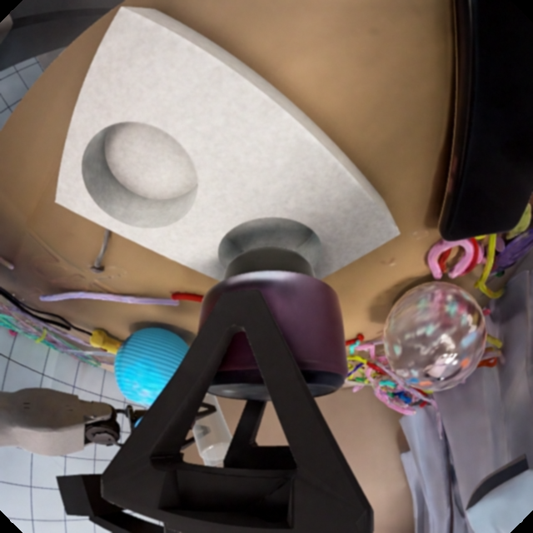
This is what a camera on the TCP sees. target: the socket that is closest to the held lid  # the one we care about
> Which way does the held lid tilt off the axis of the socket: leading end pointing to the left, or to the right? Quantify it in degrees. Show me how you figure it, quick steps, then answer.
Leading end at (269, 272)
20 mm back along its center line: (269, 304)
If it were straight, that would be at (269, 304)
The difference has a component of 0.6 px to the left
At about 1.98 px/mm, that's 0.6 / 1.98 = 0.3 mm
Its rear end leans asin(0.3 / 20) = 1° that way, so its leading end points to the right
Answer: 1° right
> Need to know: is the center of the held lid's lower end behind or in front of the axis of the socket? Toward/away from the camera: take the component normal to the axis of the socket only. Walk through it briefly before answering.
Leading end at (269, 272), socket at (270, 256)
Gap along the axis ≈ 3.1 mm
Pushed straight in, it lands at (268, 267)
Its miss has a component of 11.5 px away from the viewer
Scale that way ≈ 1.13 px/mm
Offset = 11.5 / 1.13 = 10.2 mm
Answer: behind
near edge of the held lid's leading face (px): (268, 244)
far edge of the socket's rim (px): (270, 284)
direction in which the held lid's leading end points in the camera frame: [0.00, -0.80, 0.59]
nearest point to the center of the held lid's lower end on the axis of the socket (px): (270, 260)
